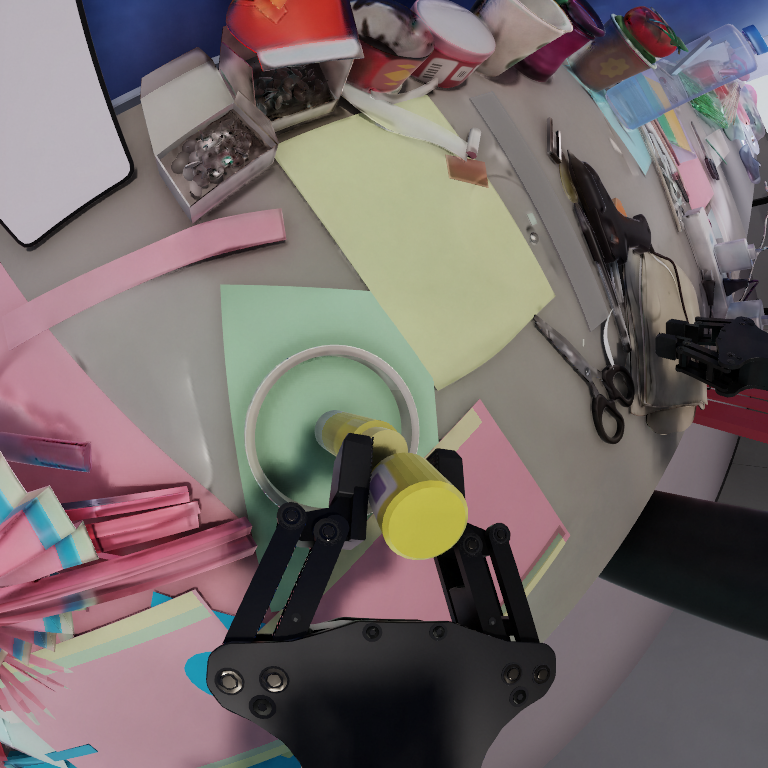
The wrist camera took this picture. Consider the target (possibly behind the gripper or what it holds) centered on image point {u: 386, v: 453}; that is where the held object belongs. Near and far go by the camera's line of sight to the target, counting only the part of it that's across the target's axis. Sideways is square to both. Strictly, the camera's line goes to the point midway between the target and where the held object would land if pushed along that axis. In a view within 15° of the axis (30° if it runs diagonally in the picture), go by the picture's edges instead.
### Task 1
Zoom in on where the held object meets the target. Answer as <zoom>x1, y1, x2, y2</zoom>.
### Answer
<zoom>310, 350, 530, 570</zoom>
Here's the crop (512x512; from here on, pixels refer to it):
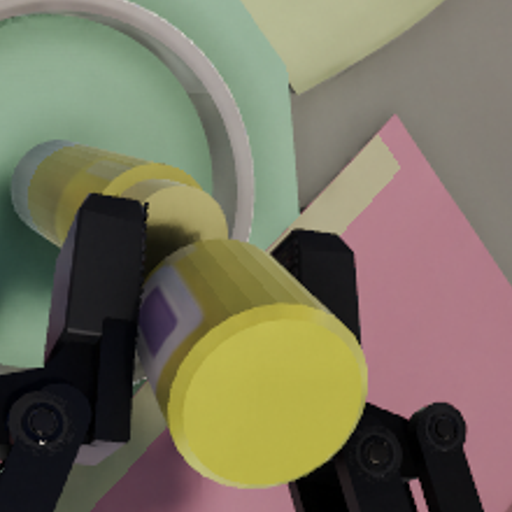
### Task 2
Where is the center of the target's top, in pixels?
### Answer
[178, 240]
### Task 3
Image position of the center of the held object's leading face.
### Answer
[214, 319]
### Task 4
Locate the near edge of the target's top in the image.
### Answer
[132, 216]
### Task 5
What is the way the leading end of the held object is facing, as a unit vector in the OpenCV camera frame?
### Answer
[-0.20, -0.10, 0.97]
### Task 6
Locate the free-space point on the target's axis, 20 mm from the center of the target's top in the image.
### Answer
[242, 267]
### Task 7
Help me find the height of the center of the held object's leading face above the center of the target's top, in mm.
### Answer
22 mm
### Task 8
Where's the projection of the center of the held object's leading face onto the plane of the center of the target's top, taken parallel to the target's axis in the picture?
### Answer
[147, 280]
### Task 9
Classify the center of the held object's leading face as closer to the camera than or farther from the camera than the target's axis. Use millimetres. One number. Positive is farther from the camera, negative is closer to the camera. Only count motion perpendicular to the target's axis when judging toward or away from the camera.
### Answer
-1
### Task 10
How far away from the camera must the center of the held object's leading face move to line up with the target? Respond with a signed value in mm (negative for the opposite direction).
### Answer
1
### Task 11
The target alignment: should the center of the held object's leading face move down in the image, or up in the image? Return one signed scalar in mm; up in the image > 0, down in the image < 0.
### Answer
7
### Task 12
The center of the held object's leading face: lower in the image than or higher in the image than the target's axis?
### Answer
Lower
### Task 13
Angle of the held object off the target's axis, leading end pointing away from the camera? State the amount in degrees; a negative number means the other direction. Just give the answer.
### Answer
7.5
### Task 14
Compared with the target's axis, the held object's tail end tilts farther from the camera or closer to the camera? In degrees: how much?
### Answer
Closer, 7.5°
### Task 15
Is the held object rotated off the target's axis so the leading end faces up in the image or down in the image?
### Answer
Up
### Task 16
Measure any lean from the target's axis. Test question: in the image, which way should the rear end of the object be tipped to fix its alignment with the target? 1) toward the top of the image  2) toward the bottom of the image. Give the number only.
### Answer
1
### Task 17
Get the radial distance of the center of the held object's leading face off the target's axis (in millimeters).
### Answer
7 mm
